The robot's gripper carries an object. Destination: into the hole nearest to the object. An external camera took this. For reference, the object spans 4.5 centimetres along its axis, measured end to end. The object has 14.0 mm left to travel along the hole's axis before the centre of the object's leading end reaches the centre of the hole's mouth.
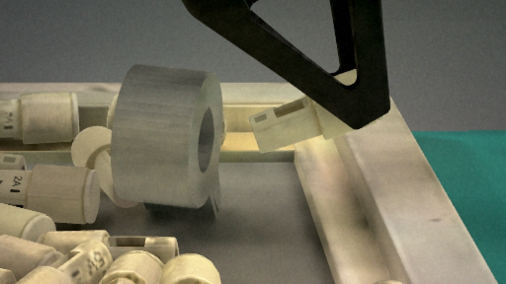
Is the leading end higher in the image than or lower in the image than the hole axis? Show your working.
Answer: Leading end at [254, 135], hole at [206, 139]
Gap along the axis ≈ 14.0 mm
Pushed straight in, it lands at [215, 131]
Its miss has a component of 9.2 px toward the top of the picture
Scale that way ≈ 2.9 px/mm
Offset = 9.2 / 2.9 = 3.2 mm
Answer: higher

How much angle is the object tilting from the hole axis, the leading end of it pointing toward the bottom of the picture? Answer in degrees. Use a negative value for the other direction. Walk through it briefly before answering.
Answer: Leading end at [254, 135]
20 mm back along its center line: [308, 116]
If it were straight, that would be at [311, 141]
The difference has a component of 24.7 px toward the top of the picture
At about 2.89 px/mm, that's 24.7 / 2.89 = 8.5 mm
Its rear end leans asin(8.5 / 20) = 25° that way, so its leading end points toward the bottom of the picture
Answer: 25

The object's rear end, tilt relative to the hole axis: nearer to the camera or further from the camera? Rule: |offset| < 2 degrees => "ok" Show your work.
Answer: If it were straight, the object would be seen about 78° from end-on
It's seen about 90° from end-on
Its rear end leans 90 - 78 = 12° further from the camera, so its leading end points nearer to the camera
Answer: further

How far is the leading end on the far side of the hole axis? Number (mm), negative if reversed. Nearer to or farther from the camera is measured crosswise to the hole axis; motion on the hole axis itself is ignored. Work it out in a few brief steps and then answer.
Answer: Leading end at [254, 135], hole at [206, 139]
Gap along the axis ≈ 14.0 mm
Pushed straight in, it lands at [215, 131]
Its miss has a component of 7.7 px further from the camera
Scale that way ≈ 0.66 px/mm
Offset = 7.7 / 0.66 = 11.7 mm
Answer: 11.7

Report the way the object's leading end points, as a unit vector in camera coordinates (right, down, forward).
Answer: [-0.94, 0.33, 0.00]

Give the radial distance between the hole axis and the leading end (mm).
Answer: 12.0
